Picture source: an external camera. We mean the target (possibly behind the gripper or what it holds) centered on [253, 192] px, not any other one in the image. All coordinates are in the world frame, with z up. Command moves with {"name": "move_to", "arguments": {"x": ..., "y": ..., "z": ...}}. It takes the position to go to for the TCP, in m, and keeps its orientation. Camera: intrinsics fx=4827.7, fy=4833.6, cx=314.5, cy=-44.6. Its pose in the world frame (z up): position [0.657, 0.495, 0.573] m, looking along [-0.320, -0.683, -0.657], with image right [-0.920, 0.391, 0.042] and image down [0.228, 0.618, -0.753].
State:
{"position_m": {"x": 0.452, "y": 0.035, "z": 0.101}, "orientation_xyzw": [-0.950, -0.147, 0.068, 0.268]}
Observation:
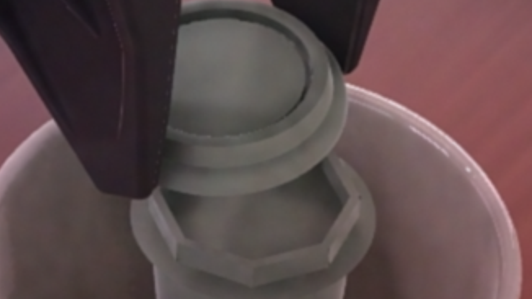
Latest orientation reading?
[-0.950, -0.147, 0.068, 0.268]

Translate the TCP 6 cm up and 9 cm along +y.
{"name": "move_to", "arguments": {"x": 0.452, "y": 0.125, "z": 0.161}}

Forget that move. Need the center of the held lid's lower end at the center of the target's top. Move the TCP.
{"name": "move_to", "arguments": {"x": 0.448, "y": 0.039, "z": 0.086}}
